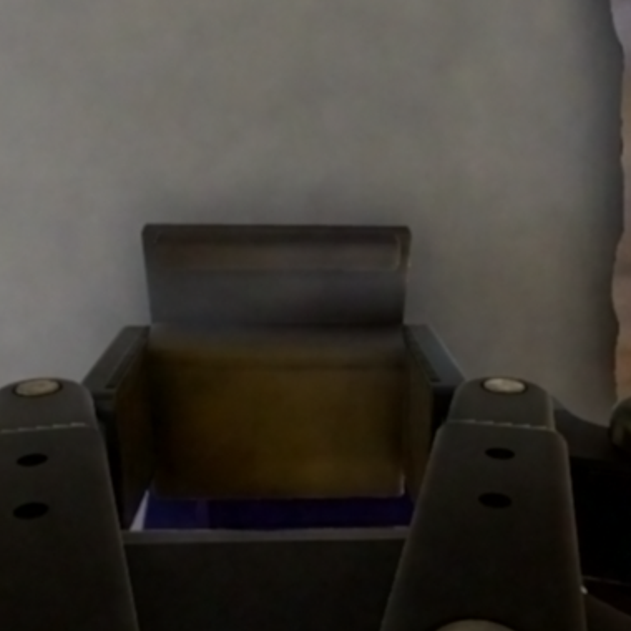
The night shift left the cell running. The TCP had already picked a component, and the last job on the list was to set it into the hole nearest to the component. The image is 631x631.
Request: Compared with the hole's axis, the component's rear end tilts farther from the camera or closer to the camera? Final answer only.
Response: farther

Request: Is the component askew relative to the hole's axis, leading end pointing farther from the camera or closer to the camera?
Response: closer

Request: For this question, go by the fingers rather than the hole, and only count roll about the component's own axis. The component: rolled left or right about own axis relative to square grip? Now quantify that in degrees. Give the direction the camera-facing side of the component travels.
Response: 1 degree right

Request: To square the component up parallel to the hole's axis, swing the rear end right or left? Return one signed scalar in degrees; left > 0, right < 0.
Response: 1

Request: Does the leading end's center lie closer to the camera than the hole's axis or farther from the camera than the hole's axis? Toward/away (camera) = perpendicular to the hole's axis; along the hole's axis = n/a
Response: farther

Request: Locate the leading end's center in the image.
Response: (278, 466)

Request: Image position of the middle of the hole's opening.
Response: (317, 485)

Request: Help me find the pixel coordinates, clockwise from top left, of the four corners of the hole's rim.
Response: (201, 450), (426, 445), (445, 524), (194, 530)

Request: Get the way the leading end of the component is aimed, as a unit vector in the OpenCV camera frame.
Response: [-0.03, 0.81, 0.58]

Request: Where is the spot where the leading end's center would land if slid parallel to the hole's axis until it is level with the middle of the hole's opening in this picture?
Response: (278, 478)

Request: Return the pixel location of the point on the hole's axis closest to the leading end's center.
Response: (318, 473)
